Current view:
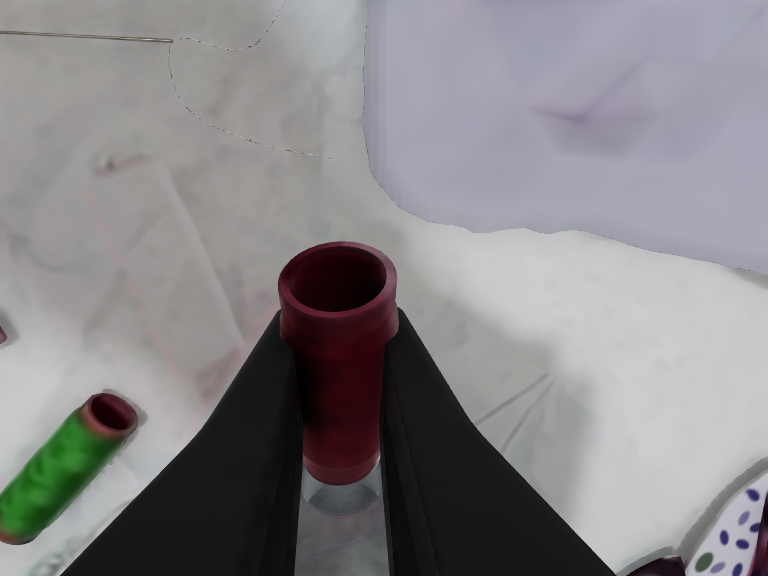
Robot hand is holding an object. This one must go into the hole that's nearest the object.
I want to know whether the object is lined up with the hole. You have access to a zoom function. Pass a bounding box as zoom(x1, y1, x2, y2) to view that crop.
zoom(170, 200, 530, 560)
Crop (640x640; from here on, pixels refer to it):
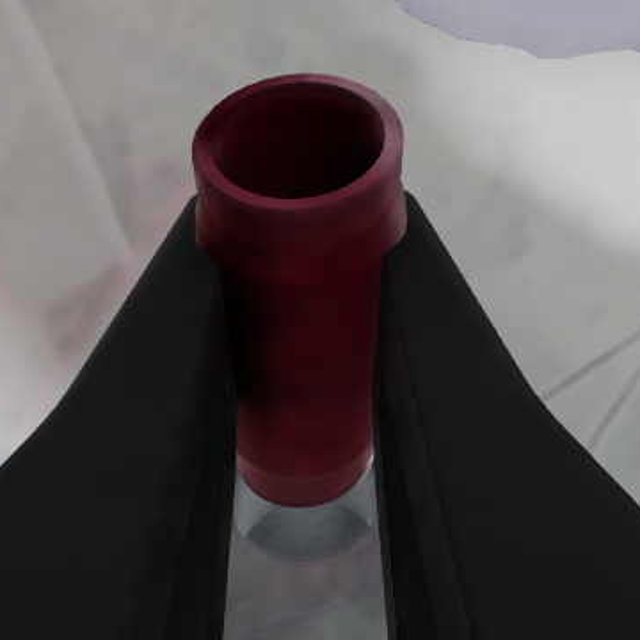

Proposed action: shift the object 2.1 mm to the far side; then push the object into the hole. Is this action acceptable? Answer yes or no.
No. That move goes the wrong way. Tilt the object's rear end 4.4° to the far side, pivoting on its leading end. Move the object 2.1 mm to the near side. Then slide it straight in.

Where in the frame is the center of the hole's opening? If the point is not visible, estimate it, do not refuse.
(307, 495)

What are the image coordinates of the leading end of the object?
(306, 452)

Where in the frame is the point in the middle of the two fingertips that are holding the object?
(303, 239)

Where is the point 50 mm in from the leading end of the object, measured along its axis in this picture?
(299, 195)

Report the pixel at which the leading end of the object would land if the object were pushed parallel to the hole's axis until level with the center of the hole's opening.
(306, 477)

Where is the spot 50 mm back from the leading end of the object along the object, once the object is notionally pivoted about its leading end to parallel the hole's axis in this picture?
(307, 156)

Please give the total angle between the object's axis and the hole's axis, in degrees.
4.4°
